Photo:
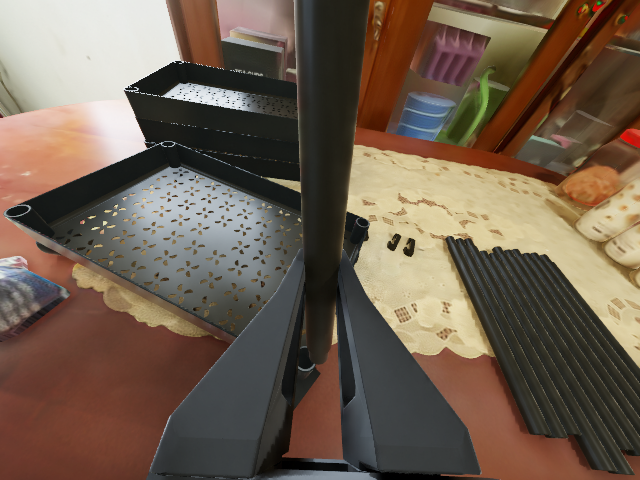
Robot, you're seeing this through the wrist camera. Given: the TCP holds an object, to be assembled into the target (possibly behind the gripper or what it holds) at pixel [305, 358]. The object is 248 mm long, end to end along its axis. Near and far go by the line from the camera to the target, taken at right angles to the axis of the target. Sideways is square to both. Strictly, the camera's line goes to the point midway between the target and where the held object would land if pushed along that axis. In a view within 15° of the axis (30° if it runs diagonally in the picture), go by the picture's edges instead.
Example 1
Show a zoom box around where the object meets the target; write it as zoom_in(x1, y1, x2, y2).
zoom_in(270, 290, 370, 390)
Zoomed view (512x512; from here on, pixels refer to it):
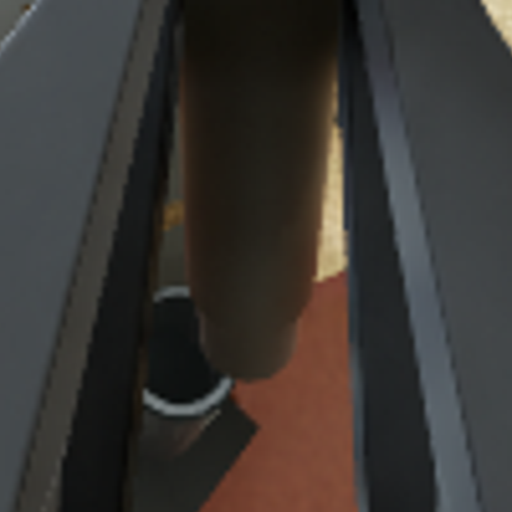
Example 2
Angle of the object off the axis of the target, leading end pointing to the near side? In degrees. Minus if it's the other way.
+5
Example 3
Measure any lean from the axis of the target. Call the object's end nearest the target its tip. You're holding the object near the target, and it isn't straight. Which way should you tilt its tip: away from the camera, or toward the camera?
away
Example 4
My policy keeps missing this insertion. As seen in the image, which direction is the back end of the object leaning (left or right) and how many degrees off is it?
Left, 12 degrees
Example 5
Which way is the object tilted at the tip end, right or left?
Right
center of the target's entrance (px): (181, 348)
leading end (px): (249, 331)
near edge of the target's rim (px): (157, 395)
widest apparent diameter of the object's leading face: 101 px
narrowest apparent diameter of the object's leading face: 98 px
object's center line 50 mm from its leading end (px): (256, 123)
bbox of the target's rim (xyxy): [133, 297, 229, 402]
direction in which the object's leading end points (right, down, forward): [-0.02, 0.78, 0.63]
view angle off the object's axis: 24°
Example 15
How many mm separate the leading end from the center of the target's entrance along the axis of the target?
Can't tell exactly from this far: roughly 10 to 30 mm. A closer look would help.
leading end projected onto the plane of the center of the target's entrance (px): (233, 358)
